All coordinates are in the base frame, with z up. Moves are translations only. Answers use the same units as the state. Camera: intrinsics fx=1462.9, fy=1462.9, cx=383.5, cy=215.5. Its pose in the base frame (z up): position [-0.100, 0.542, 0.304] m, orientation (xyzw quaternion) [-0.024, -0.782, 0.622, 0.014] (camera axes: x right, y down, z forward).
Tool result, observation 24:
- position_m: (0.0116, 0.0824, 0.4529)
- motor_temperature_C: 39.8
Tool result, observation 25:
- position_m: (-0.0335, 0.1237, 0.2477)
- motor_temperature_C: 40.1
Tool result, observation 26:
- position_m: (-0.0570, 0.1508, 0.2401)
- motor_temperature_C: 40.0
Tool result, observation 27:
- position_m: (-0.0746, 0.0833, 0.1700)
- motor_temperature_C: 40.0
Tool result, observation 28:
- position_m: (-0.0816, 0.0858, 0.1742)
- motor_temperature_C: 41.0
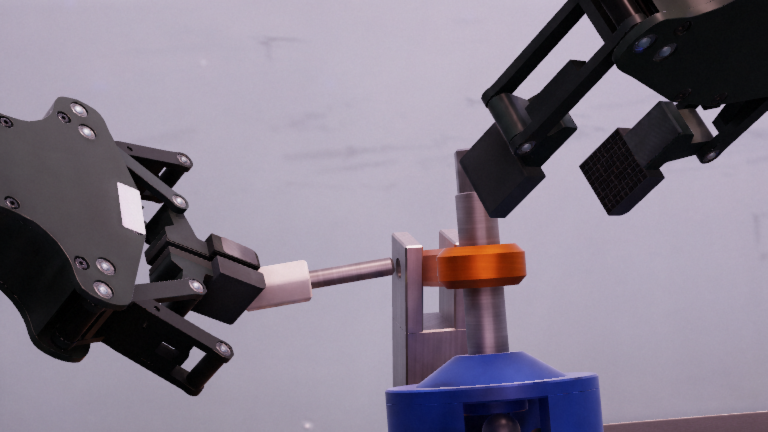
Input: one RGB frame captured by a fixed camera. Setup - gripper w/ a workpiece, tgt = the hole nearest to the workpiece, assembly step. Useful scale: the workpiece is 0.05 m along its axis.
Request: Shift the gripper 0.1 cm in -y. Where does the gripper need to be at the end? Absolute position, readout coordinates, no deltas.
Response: (-0.0816, 0.0848, 0.1742)
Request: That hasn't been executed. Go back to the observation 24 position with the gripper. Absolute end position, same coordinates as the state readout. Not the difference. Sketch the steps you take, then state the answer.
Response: Now at (-0.0816, 0.0858, 0.1742)
Move by (0.0932, -0.0034, 0.2787)
x: -0.0816 + 0.0932 = 0.0116
y: 0.0858 - 0.0034 = 0.0824
z: 0.1742 + 0.2787 = 0.4529
Answer: (0.0116, 0.0824, 0.4529)
